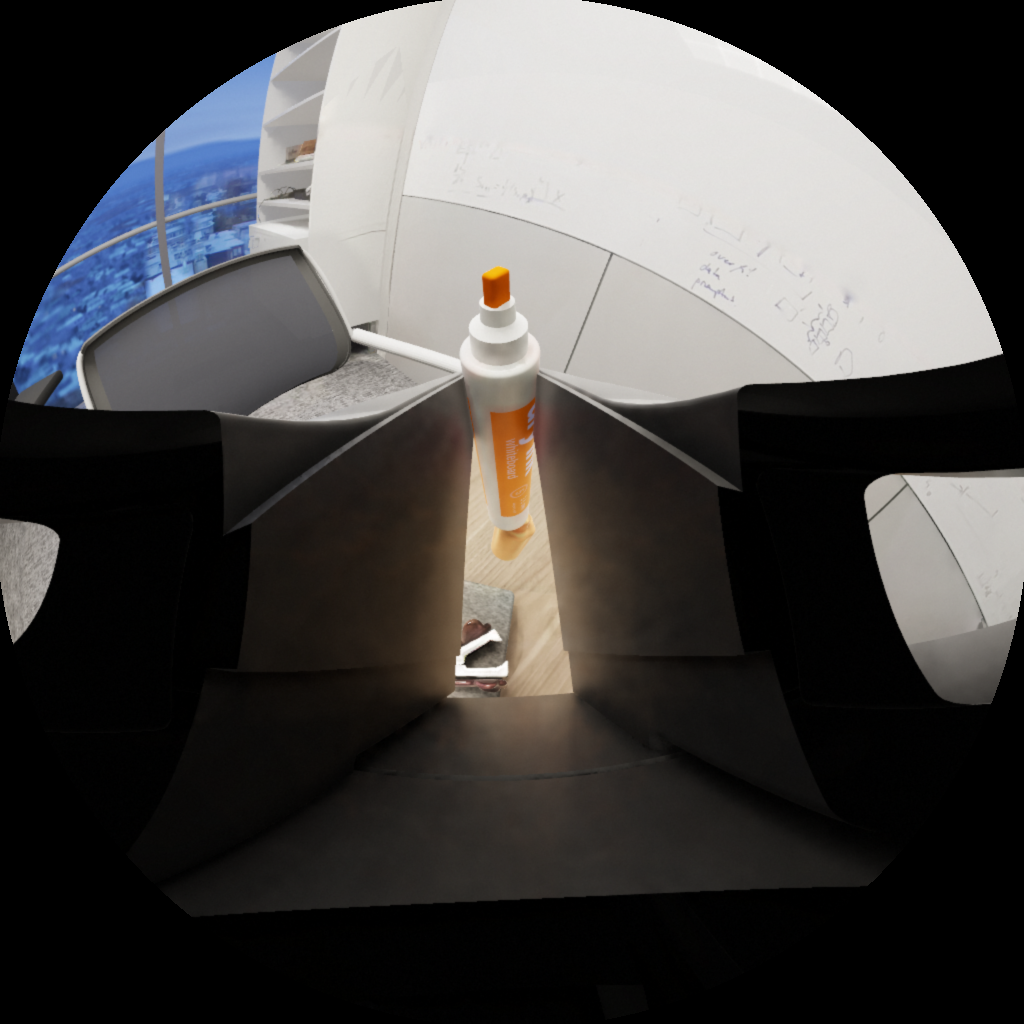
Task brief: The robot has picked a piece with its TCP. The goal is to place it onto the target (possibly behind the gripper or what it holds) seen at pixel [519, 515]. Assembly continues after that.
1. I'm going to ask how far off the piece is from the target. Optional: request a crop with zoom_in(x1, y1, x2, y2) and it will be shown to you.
zoom_in(440, 450, 550, 560)
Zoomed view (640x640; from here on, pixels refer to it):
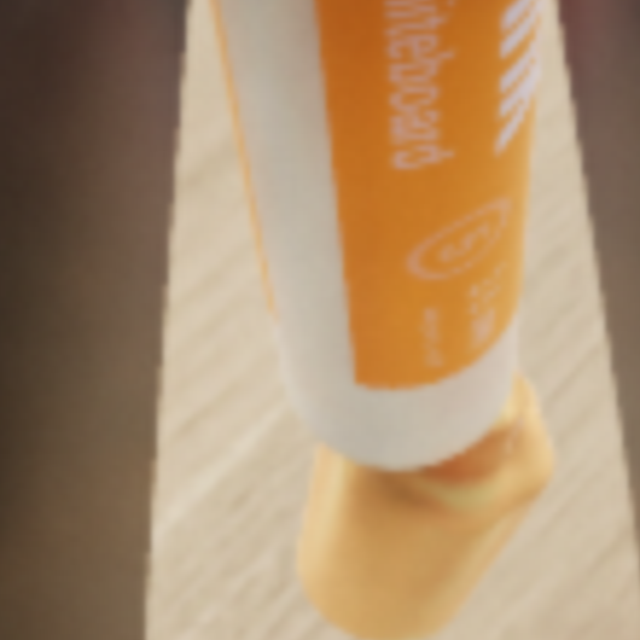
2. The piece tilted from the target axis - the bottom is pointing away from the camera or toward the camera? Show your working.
Bottom at (398,360)
30 mm back along its center line: (388,175)
If it were straight, that would be at (506,82)
The difference has a component of 108.1 px toward the camera
At about 10.9 px/mm, that's 108.1 / 10.9 = 9.9 mm
Its back end leans asin(9.9 / 30) = 19° that way, so its bottom points away from the camera
Answer: away
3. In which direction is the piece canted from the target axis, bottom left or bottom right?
right
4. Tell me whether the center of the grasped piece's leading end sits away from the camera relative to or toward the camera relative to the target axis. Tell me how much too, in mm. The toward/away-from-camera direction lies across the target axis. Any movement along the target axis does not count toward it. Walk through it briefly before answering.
Bottom at (398,360), target at (464,381)
Gap along the axis ≈ 6.4 mm
Pushed straight on, it lands at (379,410)
Its miss has a component of 59.1 px toward the camera
Scale that way ≈ 9.87 px/mm
Offset = 59.1 / 9.87 = 6.0 mm
Answer: toward, 6.0 mm
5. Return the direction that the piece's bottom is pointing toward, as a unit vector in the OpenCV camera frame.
[0.01, 0.38, 0.92]
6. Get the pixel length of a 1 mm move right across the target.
12.6
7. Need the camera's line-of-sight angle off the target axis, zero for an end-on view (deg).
40 degrees
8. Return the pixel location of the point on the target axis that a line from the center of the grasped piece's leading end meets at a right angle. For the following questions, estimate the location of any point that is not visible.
(485,332)
